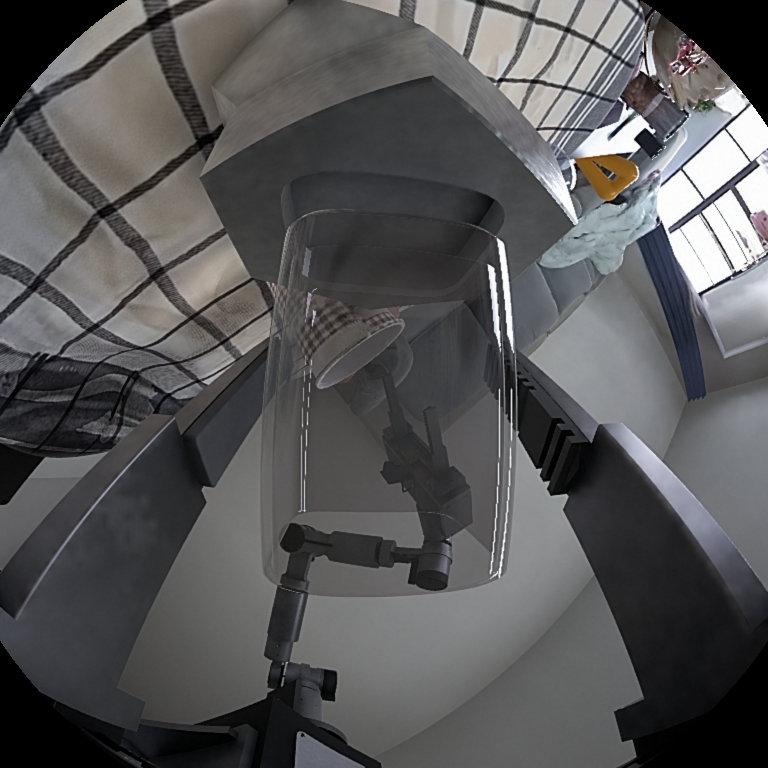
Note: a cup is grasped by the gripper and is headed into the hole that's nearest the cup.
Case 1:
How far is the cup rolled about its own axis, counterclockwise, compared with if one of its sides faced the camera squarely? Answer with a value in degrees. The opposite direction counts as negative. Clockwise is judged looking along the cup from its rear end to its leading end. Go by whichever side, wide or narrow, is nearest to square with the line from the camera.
-7
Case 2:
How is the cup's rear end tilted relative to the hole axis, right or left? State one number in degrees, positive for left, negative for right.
0
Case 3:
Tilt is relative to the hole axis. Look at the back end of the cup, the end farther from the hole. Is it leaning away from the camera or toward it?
Away
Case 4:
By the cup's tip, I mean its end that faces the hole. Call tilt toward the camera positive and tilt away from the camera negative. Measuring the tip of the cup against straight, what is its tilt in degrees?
+4°
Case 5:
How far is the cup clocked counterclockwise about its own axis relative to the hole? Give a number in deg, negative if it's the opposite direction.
1
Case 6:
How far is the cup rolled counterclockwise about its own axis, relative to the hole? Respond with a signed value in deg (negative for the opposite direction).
1
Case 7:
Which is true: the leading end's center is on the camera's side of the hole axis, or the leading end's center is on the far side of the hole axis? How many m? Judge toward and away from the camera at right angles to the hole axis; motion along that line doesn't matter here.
Camera's side, 0.002 m
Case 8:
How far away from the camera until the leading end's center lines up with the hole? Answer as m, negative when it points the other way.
0.002
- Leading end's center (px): [389, 262]
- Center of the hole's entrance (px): [386, 244]
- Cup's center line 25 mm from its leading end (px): [387, 340]
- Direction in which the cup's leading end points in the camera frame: [0.03, -1.00, 0.09]
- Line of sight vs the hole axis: 56°
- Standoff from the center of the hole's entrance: 0.008 m
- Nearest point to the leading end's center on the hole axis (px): [385, 265]
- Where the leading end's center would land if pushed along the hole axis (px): [390, 242]
